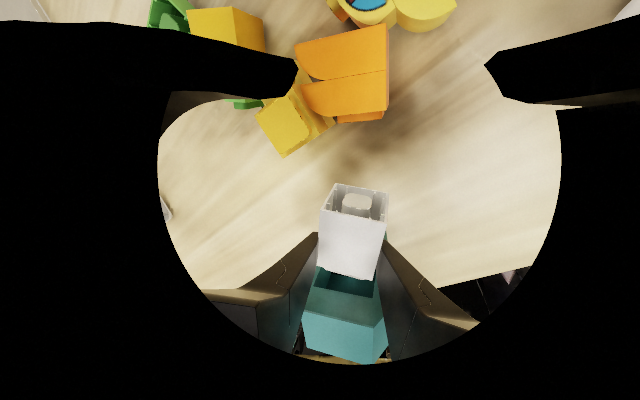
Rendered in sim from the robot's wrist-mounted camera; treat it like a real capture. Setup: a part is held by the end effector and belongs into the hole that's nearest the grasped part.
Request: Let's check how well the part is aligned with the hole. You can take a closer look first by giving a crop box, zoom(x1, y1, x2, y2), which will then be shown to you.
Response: zoom(270, 170, 440, 340)
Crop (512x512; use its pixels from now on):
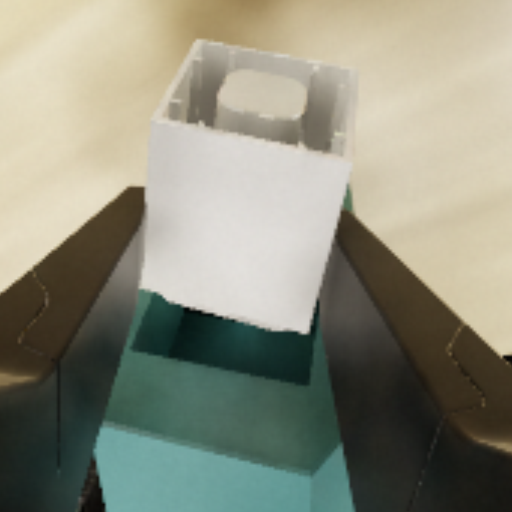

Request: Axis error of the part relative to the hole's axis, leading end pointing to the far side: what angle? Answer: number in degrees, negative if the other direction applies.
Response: 3
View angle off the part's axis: 45°
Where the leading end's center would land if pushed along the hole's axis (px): [235, 300]

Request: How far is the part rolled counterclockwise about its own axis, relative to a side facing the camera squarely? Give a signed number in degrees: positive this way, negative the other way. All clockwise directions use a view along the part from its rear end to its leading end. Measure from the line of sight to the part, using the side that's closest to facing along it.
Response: -4
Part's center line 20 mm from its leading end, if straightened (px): [231, 190]
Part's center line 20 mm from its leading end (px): [246, 194]

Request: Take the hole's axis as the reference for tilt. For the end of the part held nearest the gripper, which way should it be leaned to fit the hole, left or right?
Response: left

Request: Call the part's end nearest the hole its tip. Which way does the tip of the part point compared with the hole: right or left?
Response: Left
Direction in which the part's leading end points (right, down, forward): [-0.05, 0.86, 0.51]
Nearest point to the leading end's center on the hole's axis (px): [232, 269]

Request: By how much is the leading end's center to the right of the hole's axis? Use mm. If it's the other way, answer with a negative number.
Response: 0
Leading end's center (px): [234, 268]
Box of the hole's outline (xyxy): [129, 236, 325, 386]
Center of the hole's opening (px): [233, 300]

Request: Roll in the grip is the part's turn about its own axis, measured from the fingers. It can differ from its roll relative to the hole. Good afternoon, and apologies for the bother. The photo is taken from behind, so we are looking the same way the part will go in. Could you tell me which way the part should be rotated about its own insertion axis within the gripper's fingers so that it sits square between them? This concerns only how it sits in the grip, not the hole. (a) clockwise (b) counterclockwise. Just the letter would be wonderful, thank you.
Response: b

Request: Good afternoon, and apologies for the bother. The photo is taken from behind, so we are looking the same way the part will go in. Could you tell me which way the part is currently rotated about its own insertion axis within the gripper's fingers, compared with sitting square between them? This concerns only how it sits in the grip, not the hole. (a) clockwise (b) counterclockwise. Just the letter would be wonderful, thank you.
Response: a
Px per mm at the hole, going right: 4.7
